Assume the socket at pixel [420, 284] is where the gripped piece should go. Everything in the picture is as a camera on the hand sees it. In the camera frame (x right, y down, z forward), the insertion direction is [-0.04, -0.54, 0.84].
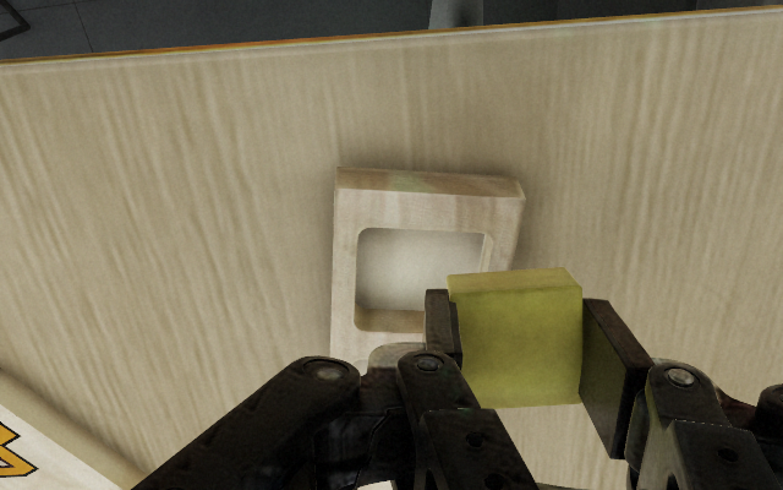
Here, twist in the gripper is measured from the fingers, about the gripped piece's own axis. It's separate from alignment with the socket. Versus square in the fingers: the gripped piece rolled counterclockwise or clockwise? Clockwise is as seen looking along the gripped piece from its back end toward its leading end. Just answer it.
Counterclockwise
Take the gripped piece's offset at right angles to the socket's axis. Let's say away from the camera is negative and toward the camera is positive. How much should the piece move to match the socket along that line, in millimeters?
-2 mm
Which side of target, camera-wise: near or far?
Near.
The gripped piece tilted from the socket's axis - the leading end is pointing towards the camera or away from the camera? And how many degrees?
Away, 19°
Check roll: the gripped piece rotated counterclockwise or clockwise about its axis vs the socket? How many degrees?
Counterclockwise, 9°
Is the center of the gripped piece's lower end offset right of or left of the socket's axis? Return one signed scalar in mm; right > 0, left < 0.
22
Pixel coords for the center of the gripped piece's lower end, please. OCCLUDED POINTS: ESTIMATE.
[507, 325]
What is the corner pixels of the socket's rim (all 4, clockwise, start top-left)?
[358, 226], [495, 234], [475, 336], [351, 331]
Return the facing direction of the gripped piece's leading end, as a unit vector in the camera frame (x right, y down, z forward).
[0.02, -0.25, 0.97]
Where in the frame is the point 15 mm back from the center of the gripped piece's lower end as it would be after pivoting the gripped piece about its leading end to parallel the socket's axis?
[518, 364]
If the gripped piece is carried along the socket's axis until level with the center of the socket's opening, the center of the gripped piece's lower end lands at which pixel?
[490, 266]
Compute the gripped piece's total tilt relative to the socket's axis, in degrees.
19°
